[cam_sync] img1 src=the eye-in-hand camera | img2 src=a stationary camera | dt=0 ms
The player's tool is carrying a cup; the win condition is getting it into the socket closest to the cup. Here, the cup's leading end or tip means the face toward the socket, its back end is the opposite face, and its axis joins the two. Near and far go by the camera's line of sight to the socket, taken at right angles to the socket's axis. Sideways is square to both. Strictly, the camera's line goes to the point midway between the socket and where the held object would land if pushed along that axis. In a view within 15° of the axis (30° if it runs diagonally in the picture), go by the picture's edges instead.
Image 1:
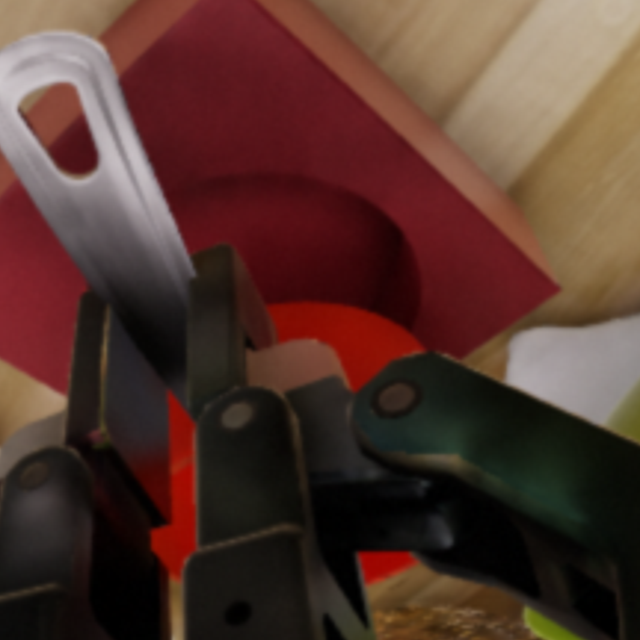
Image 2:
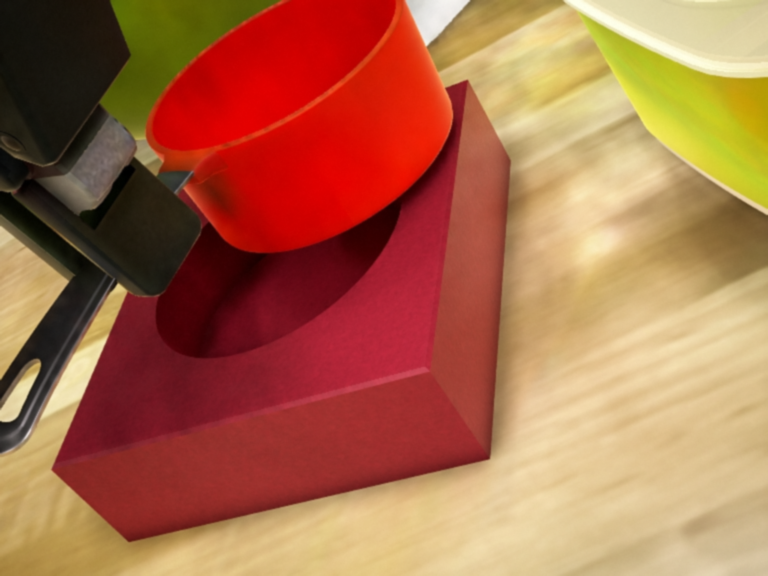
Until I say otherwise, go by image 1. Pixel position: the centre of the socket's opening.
[254, 311]
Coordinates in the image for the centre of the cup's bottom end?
[286, 402]
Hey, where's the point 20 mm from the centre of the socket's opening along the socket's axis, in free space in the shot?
[261, 381]
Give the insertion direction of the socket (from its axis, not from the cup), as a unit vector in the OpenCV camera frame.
[-0.15, -0.57, 0.81]
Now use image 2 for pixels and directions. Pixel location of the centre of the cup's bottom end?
[334, 166]
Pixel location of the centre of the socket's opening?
[275, 249]
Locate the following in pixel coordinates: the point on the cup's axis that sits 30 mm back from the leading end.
[278, 74]
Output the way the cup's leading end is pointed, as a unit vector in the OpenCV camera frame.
[0.44, 0.71, 0.55]
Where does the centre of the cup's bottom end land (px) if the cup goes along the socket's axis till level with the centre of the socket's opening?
[338, 173]
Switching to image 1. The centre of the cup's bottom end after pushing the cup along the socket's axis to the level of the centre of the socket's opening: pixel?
[285, 394]
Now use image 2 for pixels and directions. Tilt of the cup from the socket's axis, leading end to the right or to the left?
left
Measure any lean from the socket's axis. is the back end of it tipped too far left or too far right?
right
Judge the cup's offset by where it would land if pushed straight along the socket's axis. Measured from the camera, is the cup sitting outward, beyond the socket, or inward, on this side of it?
Outward
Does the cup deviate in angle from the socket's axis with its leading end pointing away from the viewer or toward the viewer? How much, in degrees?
toward, 1 degree
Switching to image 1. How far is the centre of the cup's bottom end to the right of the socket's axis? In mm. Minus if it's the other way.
4.7
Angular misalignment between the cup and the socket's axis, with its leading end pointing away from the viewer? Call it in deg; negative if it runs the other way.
-2
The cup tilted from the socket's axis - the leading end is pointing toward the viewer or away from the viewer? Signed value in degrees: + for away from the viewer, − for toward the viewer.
-2
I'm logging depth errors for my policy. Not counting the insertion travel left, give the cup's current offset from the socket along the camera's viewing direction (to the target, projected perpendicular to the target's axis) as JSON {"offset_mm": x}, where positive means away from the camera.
{"offset_mm": 28.6}
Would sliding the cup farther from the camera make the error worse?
Yes
